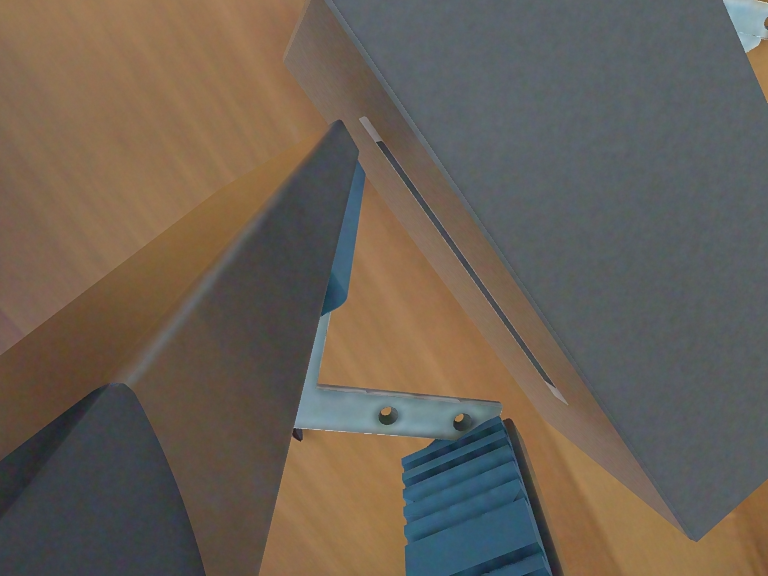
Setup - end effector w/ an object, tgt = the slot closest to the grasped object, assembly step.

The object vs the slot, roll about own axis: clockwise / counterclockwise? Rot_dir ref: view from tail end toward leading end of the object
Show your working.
Across its leading end, its midline runs from [351, 174] to [504, 408]
Matched to the slot, that would run from [350, 174] to [506, 410]
So it's rolled about 2° clockwise
Final answer: clockwise
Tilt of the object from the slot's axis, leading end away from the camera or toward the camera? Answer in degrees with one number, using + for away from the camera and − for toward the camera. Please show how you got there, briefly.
If it were straight, the object would be seen about 83° from end-on
It's seen about 85° from end-on
Its tail end leans 85 - 83 = 2° away from the camera, so its leading end points toward the camera
Final answer: -2
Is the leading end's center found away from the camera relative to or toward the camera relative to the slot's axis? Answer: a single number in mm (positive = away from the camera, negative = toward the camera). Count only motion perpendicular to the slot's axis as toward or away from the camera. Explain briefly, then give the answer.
Leading end at [434, 302], slot at [472, 273]
Gap along the axis ≈ 7.9 mm
Pushed straight in, it lands at [471, 272]
Its miss has a component of 0.1 px away from the camera
Scale that way ≈ 1.2 px/mm
Offset = 0.1 / 1.2 = 0.1 mm
Final answer: 0.1
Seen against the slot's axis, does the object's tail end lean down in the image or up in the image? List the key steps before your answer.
Leading end at [434, 302]
20 mm back along its center line: [337, 371]
If it were straight, that would be at [342, 378]
The difference has a component of 8.9 px up in the image
At about 6.03 px/mm, that's 8.9 / 6.03 = 1.5 mm
Its tail end leans asin(1.5 / 20) = 4° that way, so its leading end points down in the image
Final answer: up
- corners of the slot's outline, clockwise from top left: [375, 141], [382, 140], [557, 389], [544, 380]
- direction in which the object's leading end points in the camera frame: [0.82, -0.57, 0.03]
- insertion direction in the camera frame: [0.77, -0.63, 0.07]
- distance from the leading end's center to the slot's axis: 0.3 mm
